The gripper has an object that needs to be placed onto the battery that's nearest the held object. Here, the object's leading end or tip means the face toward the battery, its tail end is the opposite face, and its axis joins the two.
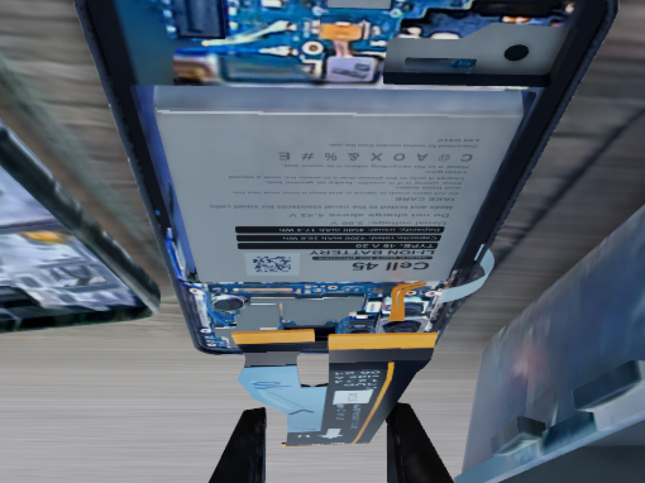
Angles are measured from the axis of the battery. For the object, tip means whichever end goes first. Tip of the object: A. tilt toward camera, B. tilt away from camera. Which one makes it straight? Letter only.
B

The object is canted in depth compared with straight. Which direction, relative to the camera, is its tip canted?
Toward the camera

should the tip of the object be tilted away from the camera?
yes

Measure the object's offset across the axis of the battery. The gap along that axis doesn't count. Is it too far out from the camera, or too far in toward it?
Too far in toward the camera, 6.6 mm.
